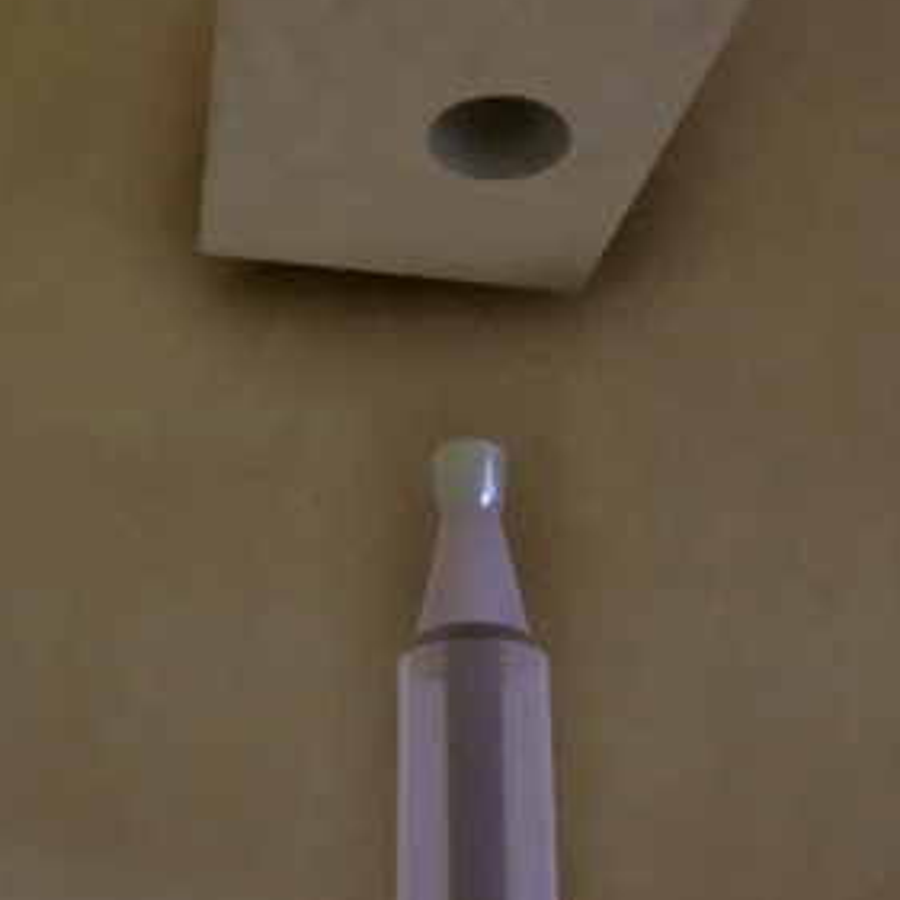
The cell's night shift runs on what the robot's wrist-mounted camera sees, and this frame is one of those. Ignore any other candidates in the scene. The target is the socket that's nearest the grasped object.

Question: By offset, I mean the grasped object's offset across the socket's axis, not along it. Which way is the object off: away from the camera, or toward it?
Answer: toward
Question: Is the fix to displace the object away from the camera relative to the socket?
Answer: Yes
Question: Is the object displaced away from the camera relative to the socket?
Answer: No
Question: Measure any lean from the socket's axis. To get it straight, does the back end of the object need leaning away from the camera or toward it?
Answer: Away from the camera
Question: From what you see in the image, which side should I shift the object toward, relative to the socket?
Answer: The right
